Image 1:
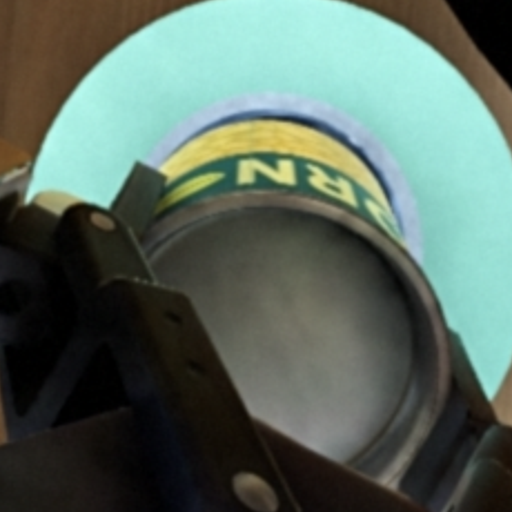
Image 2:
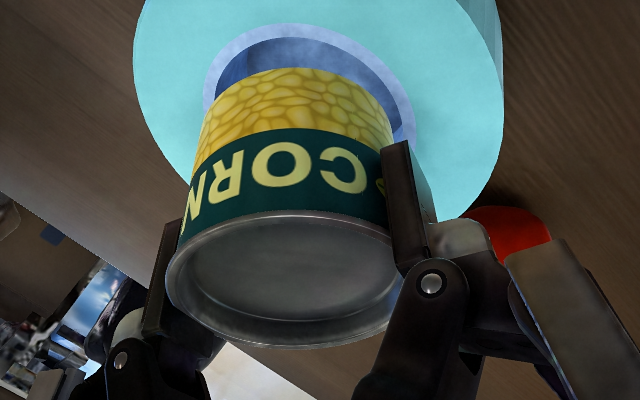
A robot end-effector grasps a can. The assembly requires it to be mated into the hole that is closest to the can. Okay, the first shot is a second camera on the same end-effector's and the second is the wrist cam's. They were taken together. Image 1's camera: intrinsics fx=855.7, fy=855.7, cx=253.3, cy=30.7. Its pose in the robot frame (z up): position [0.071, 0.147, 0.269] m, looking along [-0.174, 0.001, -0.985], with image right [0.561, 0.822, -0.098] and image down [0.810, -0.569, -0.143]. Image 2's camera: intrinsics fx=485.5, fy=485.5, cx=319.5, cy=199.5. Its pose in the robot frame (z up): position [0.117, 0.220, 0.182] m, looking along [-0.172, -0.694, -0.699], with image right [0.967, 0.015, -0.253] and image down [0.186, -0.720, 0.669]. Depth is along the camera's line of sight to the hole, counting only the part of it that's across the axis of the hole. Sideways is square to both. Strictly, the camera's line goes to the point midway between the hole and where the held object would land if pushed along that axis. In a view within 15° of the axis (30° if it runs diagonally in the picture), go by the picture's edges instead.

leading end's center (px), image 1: (263, 248)
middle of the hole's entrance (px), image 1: (268, 243)
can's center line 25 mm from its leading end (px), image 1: (264, 294)
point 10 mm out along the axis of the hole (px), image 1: (265, 247)
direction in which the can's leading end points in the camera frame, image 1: [0.01, -0.14, 0.99]
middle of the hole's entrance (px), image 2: (305, 130)
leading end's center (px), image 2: (297, 148)
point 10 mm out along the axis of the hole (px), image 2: (297, 147)
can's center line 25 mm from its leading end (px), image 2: (297, 204)
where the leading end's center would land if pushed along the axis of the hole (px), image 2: (305, 131)
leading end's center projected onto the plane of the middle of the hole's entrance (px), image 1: (267, 244)
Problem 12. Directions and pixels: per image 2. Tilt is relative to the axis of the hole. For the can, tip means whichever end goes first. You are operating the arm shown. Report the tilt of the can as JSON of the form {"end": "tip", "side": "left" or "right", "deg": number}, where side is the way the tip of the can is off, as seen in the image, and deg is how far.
{"end": "tip", "side": "left", "deg": 17}
